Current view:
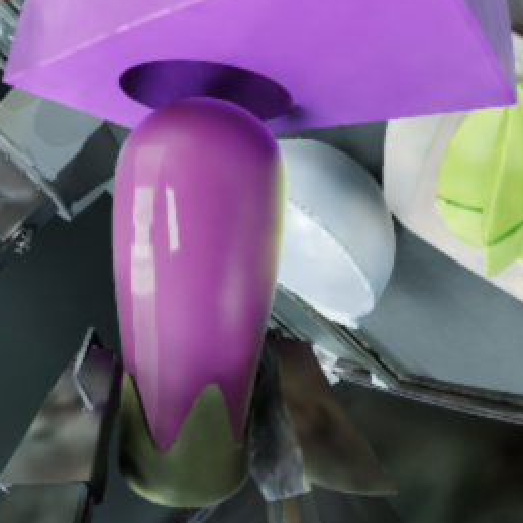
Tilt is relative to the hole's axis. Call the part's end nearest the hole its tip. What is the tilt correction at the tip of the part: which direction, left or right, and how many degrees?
Right, 4°
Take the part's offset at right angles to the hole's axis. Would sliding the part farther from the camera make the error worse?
No
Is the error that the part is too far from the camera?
No
